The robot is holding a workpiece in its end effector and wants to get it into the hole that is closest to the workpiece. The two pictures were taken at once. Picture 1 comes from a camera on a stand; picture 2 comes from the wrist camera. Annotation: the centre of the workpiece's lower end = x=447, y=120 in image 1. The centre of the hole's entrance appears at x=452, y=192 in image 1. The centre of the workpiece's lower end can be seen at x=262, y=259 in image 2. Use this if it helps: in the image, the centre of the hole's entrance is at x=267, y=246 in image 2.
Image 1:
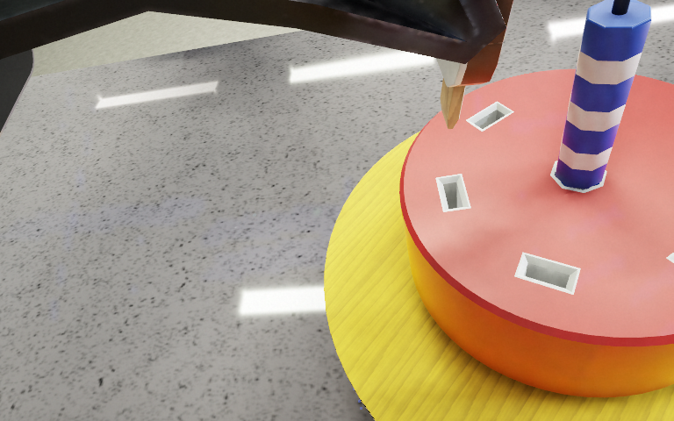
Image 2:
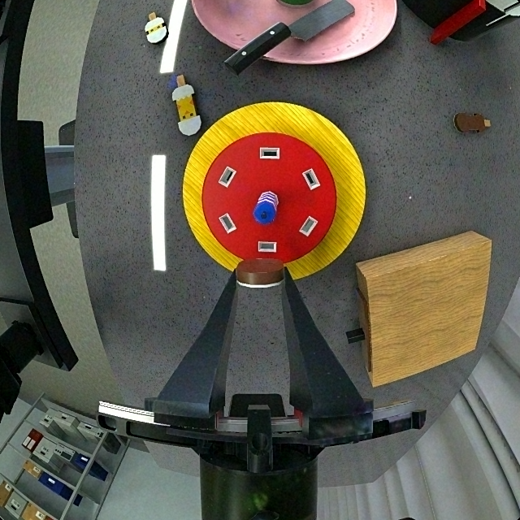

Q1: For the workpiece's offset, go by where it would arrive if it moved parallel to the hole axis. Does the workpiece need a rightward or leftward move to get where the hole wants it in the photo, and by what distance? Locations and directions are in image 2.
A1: Rightward, 2 mm
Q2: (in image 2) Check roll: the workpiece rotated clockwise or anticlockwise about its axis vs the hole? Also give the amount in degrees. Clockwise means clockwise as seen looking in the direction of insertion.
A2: 3° anticlockwise
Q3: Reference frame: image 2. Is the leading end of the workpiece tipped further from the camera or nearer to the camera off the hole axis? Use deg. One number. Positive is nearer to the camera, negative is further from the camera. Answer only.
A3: -9
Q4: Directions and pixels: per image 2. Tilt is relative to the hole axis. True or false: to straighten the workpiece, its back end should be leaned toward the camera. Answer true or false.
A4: false
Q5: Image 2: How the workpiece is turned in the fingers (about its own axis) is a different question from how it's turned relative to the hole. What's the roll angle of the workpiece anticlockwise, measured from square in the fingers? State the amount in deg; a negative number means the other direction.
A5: +3
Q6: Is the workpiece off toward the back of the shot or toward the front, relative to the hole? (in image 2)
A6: Toward the back
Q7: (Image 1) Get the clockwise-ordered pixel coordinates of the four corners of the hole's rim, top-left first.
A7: x=439, y=179, x=458, y=176, x=466, y=205, x=446, y=208
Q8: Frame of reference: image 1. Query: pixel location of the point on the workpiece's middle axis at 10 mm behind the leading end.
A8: x=452, y=88
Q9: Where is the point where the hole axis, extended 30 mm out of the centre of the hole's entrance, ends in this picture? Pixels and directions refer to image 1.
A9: x=450, y=114
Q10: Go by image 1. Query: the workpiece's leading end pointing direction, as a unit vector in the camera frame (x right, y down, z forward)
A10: [0.05, 0.62, 0.78]
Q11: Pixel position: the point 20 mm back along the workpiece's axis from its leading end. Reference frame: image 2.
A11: x=261, y=266
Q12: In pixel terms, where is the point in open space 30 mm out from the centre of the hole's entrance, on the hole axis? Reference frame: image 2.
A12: x=265, y=260
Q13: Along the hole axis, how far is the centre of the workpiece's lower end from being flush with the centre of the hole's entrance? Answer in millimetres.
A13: 27 mm
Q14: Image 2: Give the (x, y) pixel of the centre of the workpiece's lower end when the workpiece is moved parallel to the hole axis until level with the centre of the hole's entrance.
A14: x=264, y=247
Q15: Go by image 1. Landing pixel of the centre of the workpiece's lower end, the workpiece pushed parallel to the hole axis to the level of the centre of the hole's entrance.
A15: x=449, y=187
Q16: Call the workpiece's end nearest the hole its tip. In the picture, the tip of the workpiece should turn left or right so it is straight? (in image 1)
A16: right
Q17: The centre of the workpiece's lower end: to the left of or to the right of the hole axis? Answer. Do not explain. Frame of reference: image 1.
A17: left
